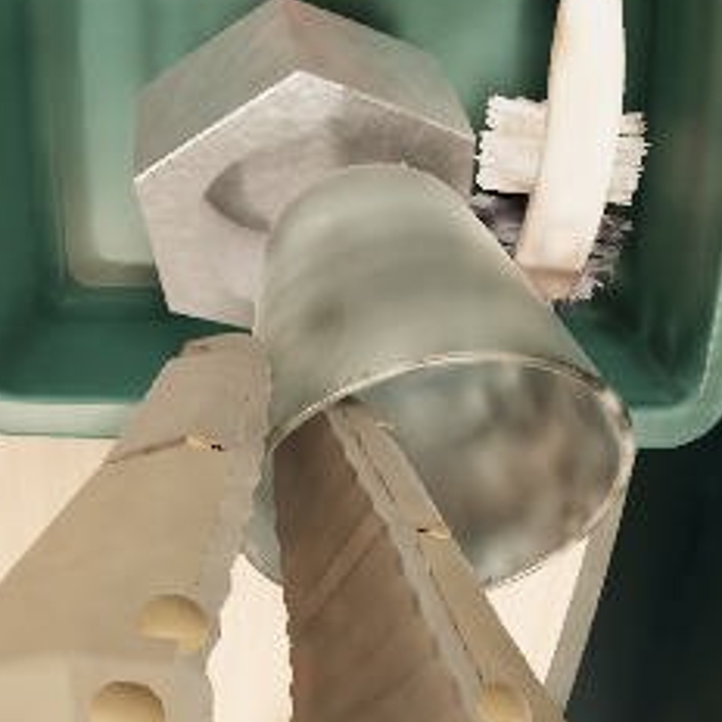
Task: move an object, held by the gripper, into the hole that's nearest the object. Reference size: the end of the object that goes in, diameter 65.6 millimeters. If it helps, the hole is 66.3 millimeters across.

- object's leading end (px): (370, 252)
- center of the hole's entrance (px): (312, 230)
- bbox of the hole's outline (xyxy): [194, 134, 427, 309]
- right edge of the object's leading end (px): (472, 230)
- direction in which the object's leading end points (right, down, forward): [-0.06, -0.72, 0.69]
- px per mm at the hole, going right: 3.6
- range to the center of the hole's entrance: 22.5 cm
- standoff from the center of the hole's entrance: 17.3 mm
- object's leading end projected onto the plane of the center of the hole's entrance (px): (358, 208)

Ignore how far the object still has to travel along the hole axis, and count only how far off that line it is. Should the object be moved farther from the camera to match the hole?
Yes

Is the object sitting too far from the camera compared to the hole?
No

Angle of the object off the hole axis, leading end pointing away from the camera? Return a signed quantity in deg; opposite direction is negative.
8
